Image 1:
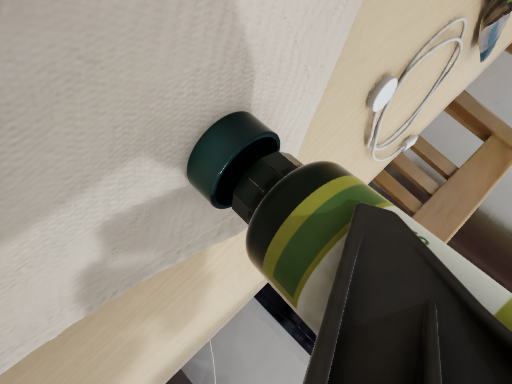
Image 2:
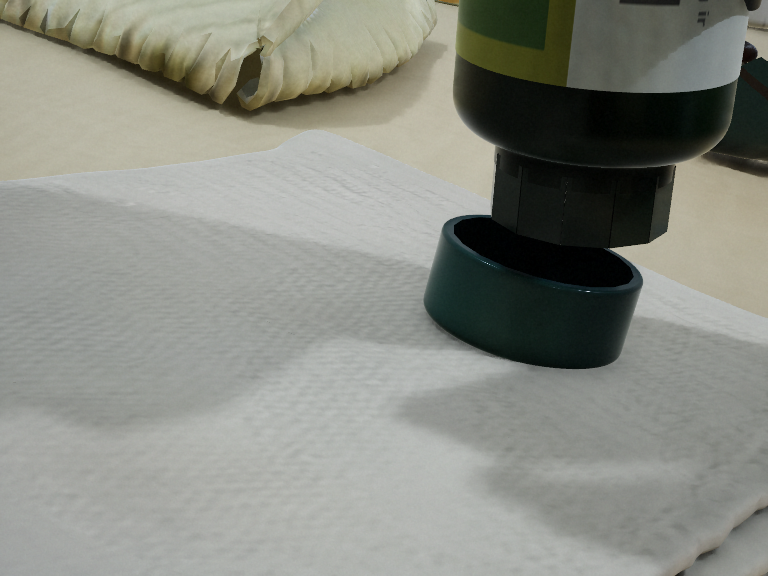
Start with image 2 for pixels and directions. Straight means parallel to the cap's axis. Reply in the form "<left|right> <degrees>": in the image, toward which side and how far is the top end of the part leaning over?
left 9

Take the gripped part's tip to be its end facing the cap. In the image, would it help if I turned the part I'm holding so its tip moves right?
No

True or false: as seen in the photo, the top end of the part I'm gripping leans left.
True

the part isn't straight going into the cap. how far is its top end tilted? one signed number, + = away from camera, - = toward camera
-4°

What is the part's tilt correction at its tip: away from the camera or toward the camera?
The tip needs 4° toward the camera.

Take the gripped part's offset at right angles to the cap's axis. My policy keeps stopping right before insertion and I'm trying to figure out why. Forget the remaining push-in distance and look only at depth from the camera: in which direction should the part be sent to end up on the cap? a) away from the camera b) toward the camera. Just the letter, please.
b

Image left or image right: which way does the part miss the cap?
Image right

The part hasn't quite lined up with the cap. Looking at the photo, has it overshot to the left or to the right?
It has overshot to the right.

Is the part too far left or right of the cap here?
right
